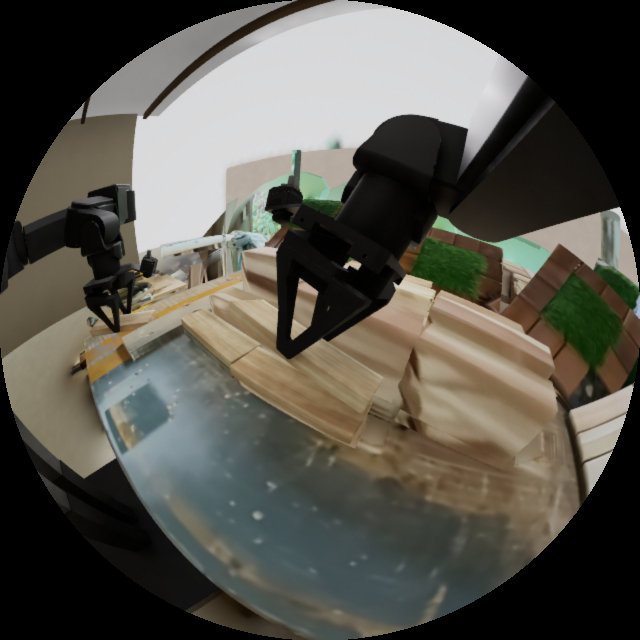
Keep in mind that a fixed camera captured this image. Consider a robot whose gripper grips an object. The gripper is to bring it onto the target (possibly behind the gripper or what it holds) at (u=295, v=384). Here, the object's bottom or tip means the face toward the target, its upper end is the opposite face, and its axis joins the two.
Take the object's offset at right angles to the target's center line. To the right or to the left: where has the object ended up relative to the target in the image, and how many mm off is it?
To the right, 2.3 mm
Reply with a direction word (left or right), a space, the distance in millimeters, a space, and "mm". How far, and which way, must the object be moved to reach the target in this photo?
left 2.3 mm
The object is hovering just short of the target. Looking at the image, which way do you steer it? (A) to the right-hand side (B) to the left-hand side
B
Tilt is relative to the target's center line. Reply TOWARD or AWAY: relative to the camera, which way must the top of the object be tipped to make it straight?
TOWARD
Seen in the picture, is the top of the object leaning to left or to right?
right
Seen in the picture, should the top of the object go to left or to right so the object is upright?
left
